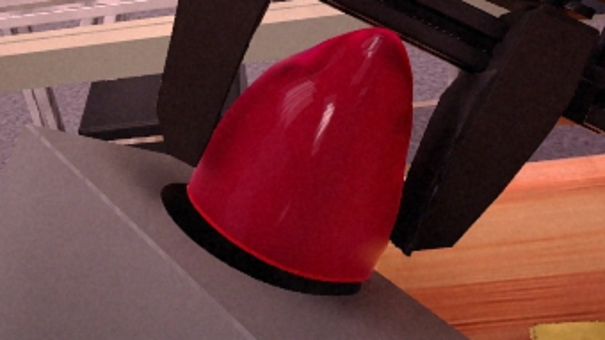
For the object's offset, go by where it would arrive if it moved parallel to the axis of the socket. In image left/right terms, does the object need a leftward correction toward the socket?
Yes
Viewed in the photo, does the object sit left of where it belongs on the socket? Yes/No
No
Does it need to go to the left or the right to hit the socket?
left
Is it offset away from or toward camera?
Away
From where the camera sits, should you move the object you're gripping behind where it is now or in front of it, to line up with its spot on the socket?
In front
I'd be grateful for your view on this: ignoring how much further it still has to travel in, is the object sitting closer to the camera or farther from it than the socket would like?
farther
